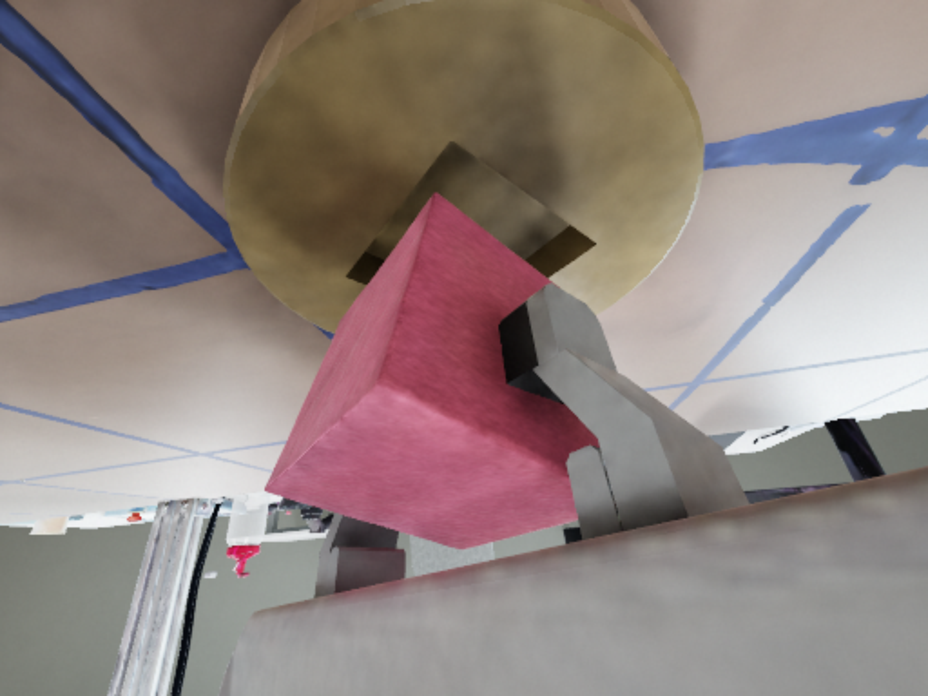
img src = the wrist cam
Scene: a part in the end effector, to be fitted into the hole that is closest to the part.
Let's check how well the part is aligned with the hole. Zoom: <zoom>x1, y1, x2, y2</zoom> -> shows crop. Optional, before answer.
<zoom>270, 20, 830, 580</zoom>
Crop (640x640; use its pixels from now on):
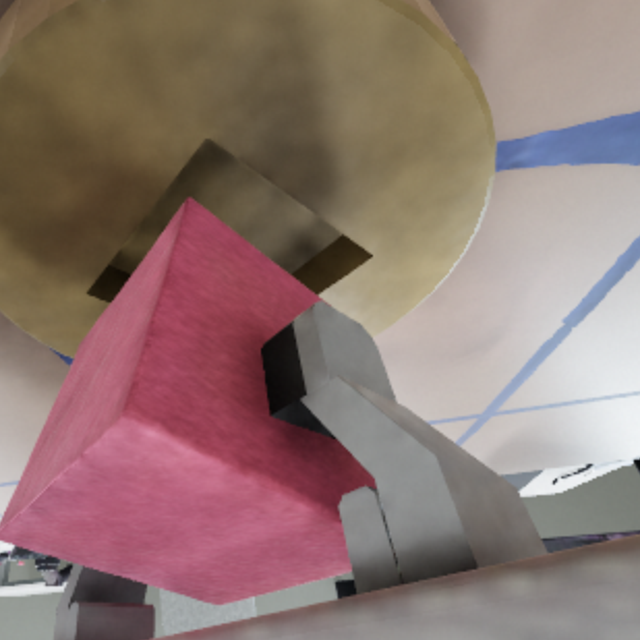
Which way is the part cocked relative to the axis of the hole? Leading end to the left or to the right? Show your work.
Leading end at (216, 337)
50 mm back along its center line: (195, 505)
If it were straight, that would be at (233, 522)
The difference has a component of 32.6 px to the left
At about 4.62 px/mm, that's 32.6 / 4.62 = 7.1 mm
Its rear end leans asin(7.1 / 50) = 8° that way, so its leading end points to the right
Final answer: right
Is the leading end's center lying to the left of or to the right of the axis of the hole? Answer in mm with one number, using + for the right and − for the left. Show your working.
Leading end at (216, 337), hole at (226, 275)
Gap along the axis ≈ 19.4 mm
Pushed straight in, it lands at (211, 283)
Its miss has a component of 16.4 px to the left
Scale that way ≈ 3.35 px/mm
Offset = 16.4 / 3.35 = 4.9 mm
Final answer: -4.9
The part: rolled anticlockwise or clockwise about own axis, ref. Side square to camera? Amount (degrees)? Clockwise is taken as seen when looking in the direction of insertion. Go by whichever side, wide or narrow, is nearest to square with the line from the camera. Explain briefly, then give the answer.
Across its leading end, its midline runs from (123, 281) to (291, 384)
Square to the camera, that would run from (111, 324) to (319, 350)
So it's rolled about 32° clockwise
Final answer: 32° clockwise
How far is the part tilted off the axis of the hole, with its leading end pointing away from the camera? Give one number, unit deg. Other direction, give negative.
15
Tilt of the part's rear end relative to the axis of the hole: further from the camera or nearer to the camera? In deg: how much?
15° nearer
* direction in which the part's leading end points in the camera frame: [0.08, -0.74, 0.67]
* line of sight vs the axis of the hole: 50°
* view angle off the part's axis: 44°
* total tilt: 17°
